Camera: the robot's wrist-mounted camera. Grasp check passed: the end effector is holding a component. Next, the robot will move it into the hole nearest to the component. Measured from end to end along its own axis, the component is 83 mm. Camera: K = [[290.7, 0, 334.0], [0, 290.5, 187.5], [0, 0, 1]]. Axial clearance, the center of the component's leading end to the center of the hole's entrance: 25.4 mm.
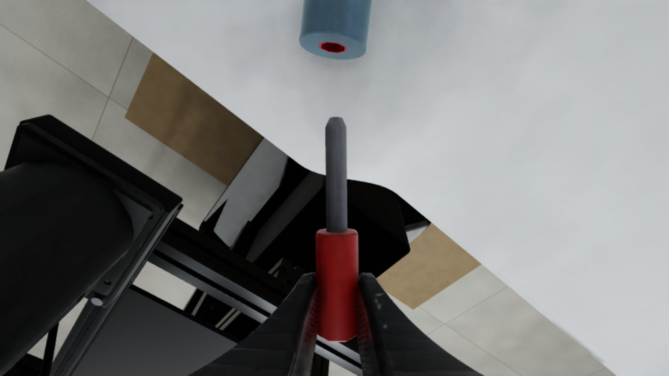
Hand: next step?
Swing the component's rear end 7° to the left and 5° further from the camera, pivoting on its leading end. Shift the component 4.3 mm to the left. Then push it straight in.
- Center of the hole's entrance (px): (332, 47)
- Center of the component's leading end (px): (335, 117)
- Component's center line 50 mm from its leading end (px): (337, 247)
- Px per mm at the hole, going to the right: 2.7
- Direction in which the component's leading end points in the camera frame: [-0.01, -1.00, -0.03]
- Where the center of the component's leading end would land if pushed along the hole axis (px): (344, 49)
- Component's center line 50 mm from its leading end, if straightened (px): (320, 244)
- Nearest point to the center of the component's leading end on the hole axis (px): (324, 116)
